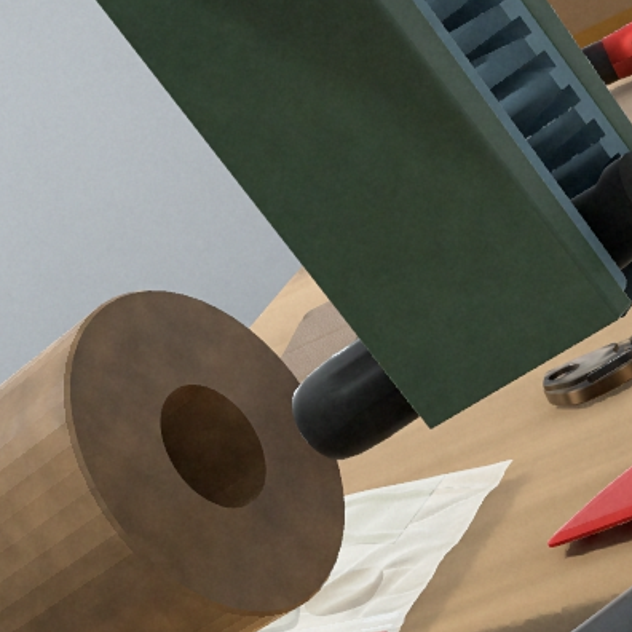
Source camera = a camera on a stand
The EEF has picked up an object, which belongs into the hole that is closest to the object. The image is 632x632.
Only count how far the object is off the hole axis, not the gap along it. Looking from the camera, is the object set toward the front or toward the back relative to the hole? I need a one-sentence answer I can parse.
It is set toward the back.
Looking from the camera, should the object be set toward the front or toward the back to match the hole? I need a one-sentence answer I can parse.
It should be set toward the front.
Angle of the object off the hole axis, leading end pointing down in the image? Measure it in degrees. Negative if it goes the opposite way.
1
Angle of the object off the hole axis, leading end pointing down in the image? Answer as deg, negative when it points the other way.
1
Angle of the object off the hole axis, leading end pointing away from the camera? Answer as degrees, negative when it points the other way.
1
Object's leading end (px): (319, 425)
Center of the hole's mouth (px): (214, 445)
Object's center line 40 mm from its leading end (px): (593, 234)
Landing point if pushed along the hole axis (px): (255, 467)
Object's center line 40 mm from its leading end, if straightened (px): (601, 238)
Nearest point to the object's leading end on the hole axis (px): (278, 401)
